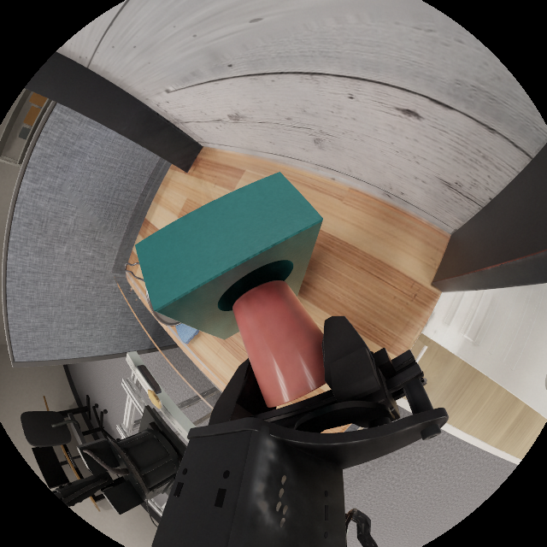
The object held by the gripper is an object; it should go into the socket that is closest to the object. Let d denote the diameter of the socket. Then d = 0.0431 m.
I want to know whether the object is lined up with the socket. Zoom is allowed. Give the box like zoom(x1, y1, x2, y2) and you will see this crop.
zoom(180, 200, 390, 410)
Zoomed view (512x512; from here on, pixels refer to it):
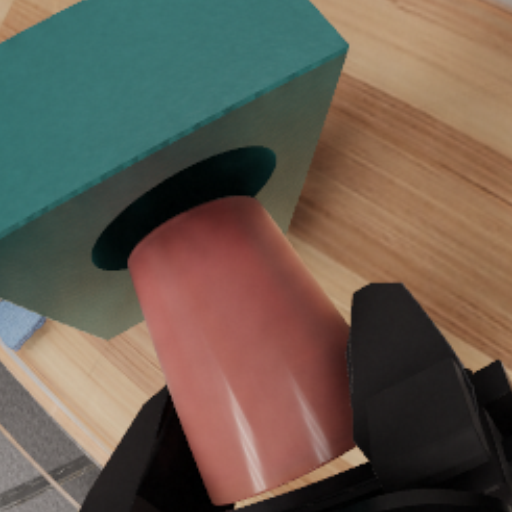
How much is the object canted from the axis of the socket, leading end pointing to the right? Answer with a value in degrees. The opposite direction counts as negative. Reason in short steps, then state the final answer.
Leading end at x=195, y=237
50 mm back along its center line: x=302, y=443
If it were straight, that would be at x=318, y=431
The difference has a component of 19.3 px to the left
At about 4.91 px/mm, that's 19.3 / 4.91 = 3.9 mm
Its rear end leans asin(3.9 / 50) = 4° that way, so its leading end points to the right
Answer: 4
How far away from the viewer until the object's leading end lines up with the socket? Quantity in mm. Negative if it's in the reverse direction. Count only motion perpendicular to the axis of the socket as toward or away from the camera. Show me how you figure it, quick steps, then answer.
Leading end at x=195, y=237, socket at x=187, y=213
Gap along the axis ≈ 2.3 mm
Pushed straight in, it lands at x=190, y=228
Its miss has a component of 14.4 px away from the viewer
Scale that way ≈ 1.4 px/mm
Offset = 14.4 / 1.4 = 10.3 mm
Answer: -10.3
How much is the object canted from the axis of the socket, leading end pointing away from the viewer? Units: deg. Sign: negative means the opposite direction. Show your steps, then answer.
If it were straight, the object would be seen about 74° from end-on
It's seen about 70° from end-on
Its rear end leans 74 - 70 = 4° toward the viewer, so its leading end points away from the viewer
Answer: 4
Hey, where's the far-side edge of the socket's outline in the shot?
x=201, y=237
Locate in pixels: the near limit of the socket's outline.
x=166, y=178
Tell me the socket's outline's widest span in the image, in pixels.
212
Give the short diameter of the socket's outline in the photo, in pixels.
68
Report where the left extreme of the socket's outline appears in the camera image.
x=97, y=267
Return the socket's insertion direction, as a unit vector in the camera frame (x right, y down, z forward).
[-0.52, -0.79, 0.33]
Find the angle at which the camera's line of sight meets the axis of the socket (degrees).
72
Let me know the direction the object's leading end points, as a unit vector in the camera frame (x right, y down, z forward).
[-0.44, -0.80, 0.41]
